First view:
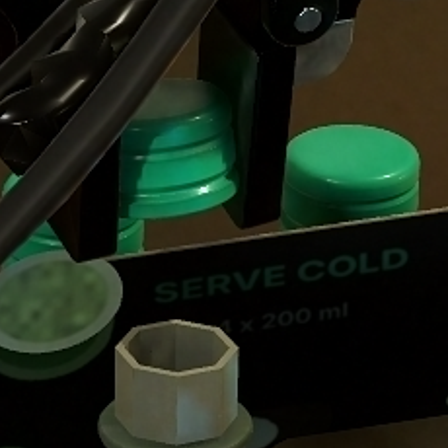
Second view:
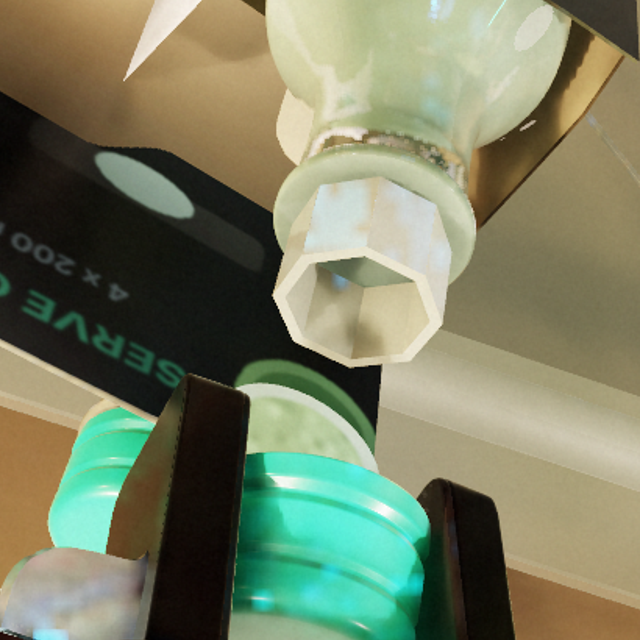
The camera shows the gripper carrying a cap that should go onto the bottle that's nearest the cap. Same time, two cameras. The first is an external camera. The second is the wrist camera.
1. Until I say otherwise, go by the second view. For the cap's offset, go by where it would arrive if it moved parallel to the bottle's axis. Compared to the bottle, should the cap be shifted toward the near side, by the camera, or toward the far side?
Toward the near side, 4.5 mm.
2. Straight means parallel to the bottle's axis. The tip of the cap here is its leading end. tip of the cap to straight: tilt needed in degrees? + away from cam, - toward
+9°
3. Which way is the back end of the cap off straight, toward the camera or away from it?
Away from the camera, by 9°.
